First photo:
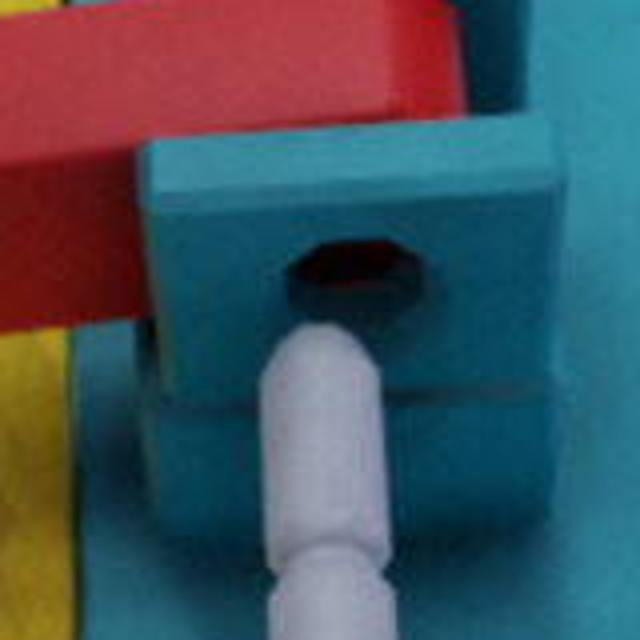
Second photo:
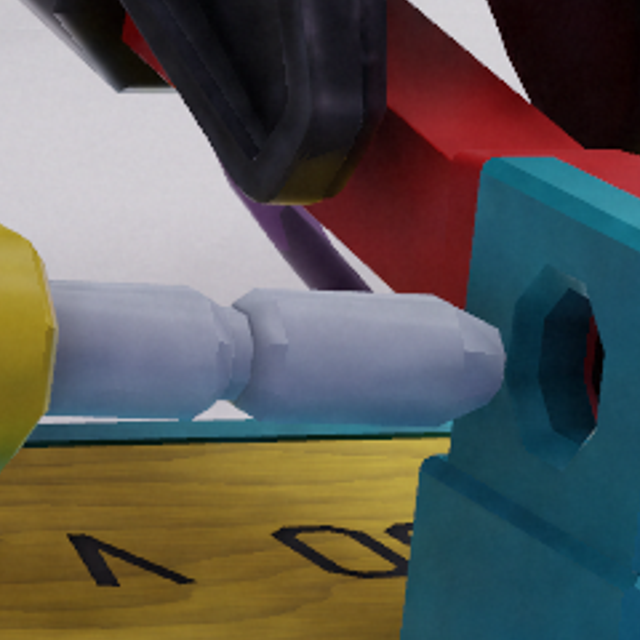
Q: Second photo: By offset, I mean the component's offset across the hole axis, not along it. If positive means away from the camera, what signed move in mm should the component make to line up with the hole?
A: -2.9 mm
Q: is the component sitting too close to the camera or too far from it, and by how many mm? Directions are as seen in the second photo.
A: too far from the camera, 2.9 mm
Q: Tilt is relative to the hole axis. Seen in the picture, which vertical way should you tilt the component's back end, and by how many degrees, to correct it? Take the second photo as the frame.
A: Down, 3°
